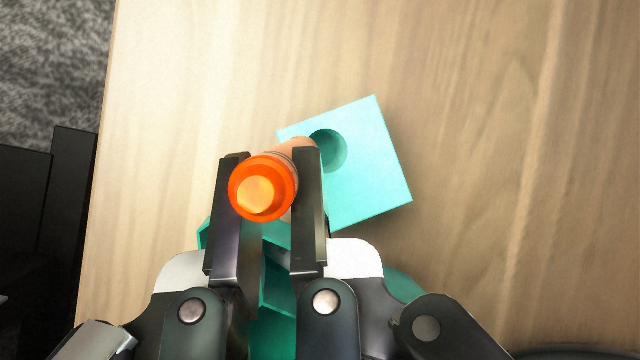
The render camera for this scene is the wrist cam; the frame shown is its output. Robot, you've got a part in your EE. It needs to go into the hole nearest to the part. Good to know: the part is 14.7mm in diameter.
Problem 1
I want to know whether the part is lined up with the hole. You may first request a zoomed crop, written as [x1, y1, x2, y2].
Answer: [210, 90, 390, 270]
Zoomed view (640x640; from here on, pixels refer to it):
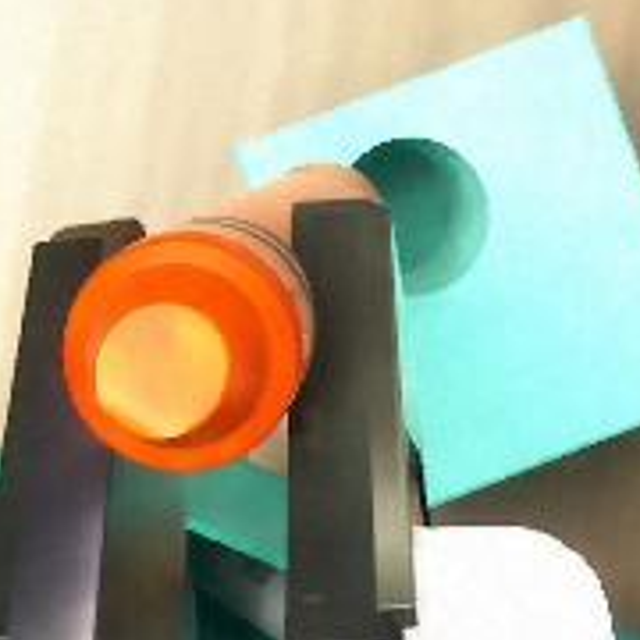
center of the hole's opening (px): (410, 217)
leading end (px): (324, 222)
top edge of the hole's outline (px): (410, 136)
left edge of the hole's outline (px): (331, 217)
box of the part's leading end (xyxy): [264, 161, 385, 283]
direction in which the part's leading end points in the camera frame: [0.05, -0.12, 0.99]

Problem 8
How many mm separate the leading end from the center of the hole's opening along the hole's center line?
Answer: Unclear when looking along the axis: about 0 to 10 mm. A side view would settle it.
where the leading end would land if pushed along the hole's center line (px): (322, 221)
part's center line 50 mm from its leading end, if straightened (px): (357, 241)

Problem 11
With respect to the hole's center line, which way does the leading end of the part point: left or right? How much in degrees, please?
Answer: right, 8°

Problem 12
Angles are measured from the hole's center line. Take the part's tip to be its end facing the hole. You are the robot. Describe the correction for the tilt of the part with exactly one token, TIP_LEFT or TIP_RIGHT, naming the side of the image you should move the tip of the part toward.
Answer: TIP_LEFT

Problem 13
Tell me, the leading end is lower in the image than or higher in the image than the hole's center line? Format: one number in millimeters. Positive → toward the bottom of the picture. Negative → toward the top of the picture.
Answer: 0.4

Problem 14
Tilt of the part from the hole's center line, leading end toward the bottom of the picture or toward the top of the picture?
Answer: up
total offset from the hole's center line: 10.6 mm
